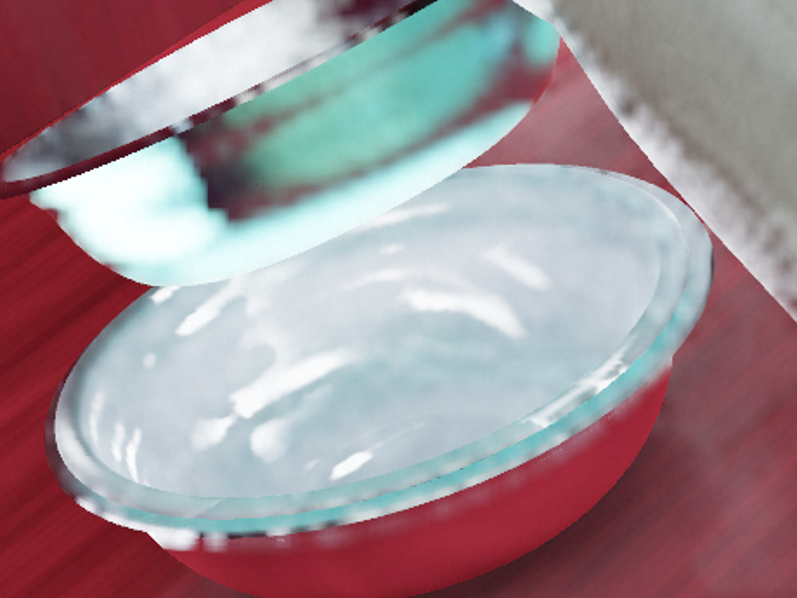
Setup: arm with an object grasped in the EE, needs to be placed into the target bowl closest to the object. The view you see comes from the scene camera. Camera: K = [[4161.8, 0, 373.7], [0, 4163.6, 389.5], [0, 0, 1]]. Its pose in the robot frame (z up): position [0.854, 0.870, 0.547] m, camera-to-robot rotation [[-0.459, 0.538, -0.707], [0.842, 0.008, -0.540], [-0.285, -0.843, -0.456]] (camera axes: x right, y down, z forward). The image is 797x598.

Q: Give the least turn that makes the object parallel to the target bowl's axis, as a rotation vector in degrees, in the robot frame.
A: [-16, 8, 0]
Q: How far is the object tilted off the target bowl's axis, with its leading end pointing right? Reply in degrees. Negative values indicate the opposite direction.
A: 8
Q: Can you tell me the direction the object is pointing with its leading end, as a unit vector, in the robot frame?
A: [0.13, 0.28, -0.95]
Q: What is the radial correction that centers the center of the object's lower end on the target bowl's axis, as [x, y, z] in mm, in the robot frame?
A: [4.4, -6.7, 0.0]
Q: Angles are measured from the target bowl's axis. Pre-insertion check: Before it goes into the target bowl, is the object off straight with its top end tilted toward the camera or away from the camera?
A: Its top end is tilted 16° away from the camera.
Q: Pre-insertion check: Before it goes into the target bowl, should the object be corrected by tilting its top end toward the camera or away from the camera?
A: Its top end should be tilted 16° toward the camera.
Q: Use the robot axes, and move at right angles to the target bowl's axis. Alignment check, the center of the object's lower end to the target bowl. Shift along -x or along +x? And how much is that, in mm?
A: +x, 4.4 mm
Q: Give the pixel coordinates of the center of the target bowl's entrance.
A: x=366, y=328
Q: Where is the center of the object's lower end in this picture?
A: x=354, y=197
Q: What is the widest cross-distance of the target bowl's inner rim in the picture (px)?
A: 602 px
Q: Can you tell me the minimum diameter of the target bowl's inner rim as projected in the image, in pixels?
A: 268 px
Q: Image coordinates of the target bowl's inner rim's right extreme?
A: x=653, y=232
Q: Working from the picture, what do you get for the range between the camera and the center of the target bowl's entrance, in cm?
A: 111.9 cm
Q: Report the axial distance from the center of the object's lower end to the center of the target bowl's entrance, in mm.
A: 38.0 mm
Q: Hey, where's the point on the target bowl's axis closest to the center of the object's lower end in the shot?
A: x=325, y=206
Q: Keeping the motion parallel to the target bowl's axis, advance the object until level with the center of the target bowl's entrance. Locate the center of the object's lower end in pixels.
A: x=395, y=319
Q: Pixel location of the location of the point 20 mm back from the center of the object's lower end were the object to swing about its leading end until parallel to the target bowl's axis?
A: x=333, y=131
